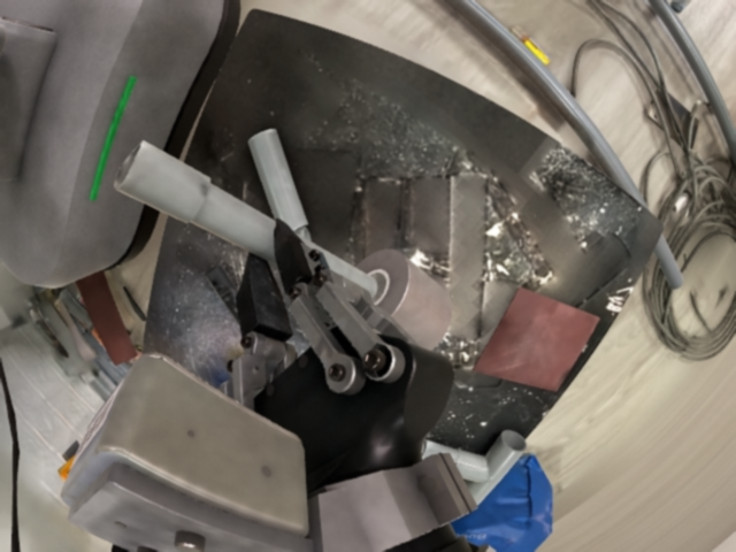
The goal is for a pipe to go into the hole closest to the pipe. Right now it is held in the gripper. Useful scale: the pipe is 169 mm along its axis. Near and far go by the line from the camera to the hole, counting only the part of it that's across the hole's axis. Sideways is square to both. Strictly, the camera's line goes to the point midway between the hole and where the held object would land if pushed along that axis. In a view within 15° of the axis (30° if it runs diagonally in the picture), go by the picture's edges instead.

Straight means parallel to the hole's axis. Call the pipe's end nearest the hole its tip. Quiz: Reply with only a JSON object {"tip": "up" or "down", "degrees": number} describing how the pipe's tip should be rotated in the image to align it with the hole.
{"tip": "down", "degrees": 4}

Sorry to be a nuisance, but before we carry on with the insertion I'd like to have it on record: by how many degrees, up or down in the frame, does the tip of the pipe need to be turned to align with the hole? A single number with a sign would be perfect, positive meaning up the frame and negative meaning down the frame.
-4°

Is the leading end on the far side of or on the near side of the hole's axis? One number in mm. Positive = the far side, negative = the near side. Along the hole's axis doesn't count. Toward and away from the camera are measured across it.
0

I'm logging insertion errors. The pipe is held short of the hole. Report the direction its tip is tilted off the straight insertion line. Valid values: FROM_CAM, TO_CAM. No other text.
FROM_CAM

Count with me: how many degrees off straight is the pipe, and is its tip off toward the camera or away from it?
9 degrees, away from the camera.
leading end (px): (364, 290)
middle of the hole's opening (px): (371, 289)
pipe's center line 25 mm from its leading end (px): (340, 278)
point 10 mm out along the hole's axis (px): (361, 282)
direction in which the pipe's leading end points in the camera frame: [0.61, 0.35, 0.72]
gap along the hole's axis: 4 mm
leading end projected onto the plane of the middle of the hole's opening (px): (368, 293)
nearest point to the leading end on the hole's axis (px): (367, 286)
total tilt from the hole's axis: 10°
